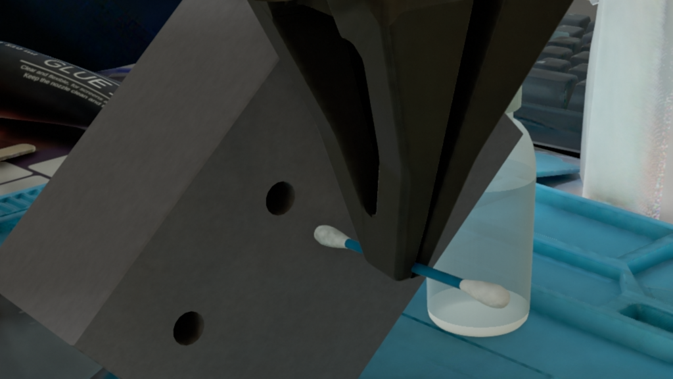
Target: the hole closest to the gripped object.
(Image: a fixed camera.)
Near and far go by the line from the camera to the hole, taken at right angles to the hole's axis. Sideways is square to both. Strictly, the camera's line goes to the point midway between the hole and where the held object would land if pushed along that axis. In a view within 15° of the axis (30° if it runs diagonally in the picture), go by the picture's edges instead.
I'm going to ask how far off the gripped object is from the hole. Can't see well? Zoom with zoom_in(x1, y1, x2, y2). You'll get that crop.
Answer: zoom_in(170, 110, 420, 360)
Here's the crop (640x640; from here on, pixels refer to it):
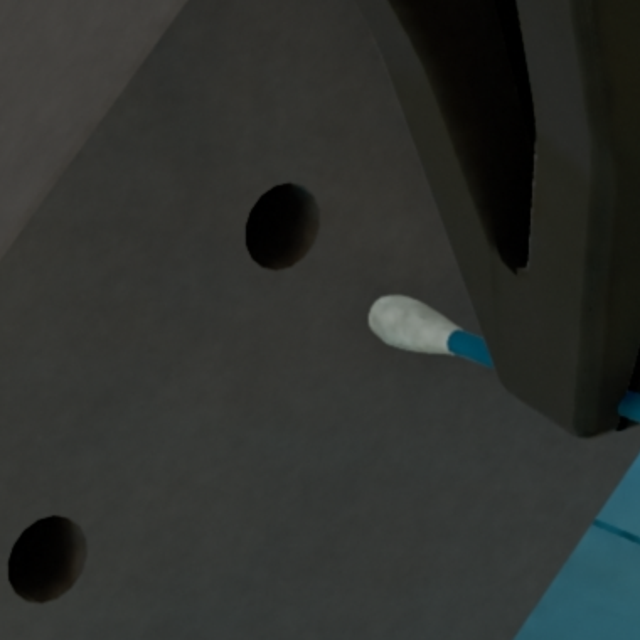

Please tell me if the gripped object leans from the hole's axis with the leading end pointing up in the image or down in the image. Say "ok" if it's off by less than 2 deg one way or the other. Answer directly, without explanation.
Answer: down

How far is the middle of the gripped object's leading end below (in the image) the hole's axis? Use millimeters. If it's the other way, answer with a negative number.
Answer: 3.6

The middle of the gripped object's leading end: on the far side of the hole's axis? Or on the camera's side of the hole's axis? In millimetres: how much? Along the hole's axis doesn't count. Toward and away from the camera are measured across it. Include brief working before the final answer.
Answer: Leading end at (380, 314), hole at (282, 226)
Gap along the axis ≈ 26.8 mm
Pushed straight in, it lands at (221, 237)
Its miss has a component of 51.0 px towards the camera
Scale that way ≈ 7.81 px/mm
Offset = 51.0 / 7.81 = 6.5 mm
=> camera's side, 6.5 mm

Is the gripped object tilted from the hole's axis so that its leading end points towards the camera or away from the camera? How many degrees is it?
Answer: away, 10 deg

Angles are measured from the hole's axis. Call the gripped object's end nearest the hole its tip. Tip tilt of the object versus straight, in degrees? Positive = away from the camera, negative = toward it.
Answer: +10°
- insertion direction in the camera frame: [-0.60, -0.26, 0.76]
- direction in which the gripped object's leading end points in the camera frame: [-0.50, -0.15, 0.85]
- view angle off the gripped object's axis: 31 deg
